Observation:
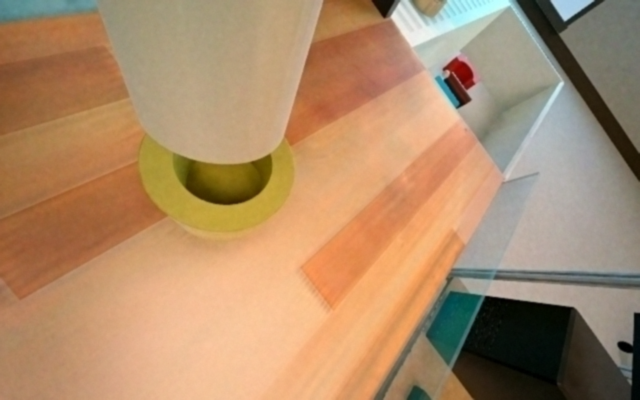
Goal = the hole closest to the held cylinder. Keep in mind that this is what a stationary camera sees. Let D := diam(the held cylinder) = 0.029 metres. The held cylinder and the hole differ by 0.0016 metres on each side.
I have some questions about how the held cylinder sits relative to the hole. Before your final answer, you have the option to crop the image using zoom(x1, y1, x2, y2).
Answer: zoom(80, 20, 380, 320)
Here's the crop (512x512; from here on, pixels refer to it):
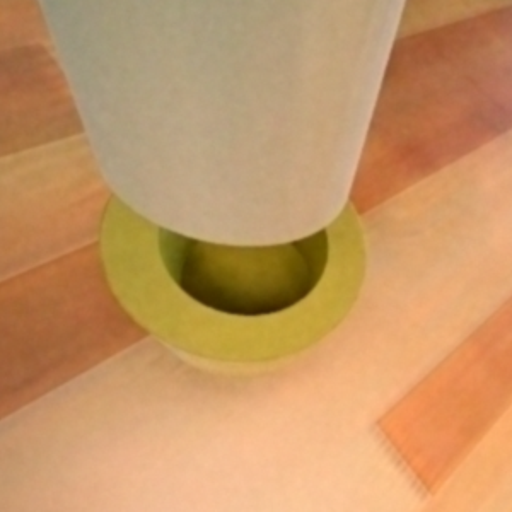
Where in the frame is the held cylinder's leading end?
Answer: (238, 162)
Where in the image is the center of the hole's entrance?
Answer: (250, 240)
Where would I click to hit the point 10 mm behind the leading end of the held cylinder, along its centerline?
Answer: (238, 86)
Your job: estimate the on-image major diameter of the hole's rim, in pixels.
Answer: 171
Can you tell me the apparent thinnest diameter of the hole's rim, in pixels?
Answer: 143
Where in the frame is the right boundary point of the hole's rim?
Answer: (328, 244)
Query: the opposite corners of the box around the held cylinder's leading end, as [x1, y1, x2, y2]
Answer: [97, 93, 348, 247]
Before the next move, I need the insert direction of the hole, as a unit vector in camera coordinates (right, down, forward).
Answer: [-0.39, 0.25, 0.89]
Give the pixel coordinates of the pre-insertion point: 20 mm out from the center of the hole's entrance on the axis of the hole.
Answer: (251, 188)
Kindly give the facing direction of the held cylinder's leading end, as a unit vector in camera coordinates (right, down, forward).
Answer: [-0.35, 0.53, 0.77]
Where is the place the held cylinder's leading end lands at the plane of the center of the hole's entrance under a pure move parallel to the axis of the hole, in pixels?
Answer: (241, 251)
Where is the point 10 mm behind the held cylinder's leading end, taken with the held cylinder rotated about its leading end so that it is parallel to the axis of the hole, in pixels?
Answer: (237, 105)
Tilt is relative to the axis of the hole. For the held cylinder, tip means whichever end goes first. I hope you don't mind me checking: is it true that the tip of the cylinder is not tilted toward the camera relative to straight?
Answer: No
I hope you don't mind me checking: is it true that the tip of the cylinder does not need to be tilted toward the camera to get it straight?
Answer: Yes
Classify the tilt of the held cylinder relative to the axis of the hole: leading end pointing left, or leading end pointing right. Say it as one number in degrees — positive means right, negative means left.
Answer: -1
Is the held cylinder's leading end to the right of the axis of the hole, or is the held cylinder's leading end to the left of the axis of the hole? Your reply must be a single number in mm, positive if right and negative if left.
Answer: -2
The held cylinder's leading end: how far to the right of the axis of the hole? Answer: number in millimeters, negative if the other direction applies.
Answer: -2
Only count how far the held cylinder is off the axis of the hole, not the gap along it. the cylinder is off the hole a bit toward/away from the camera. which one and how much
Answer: toward, 3 mm
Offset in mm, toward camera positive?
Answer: 3 mm
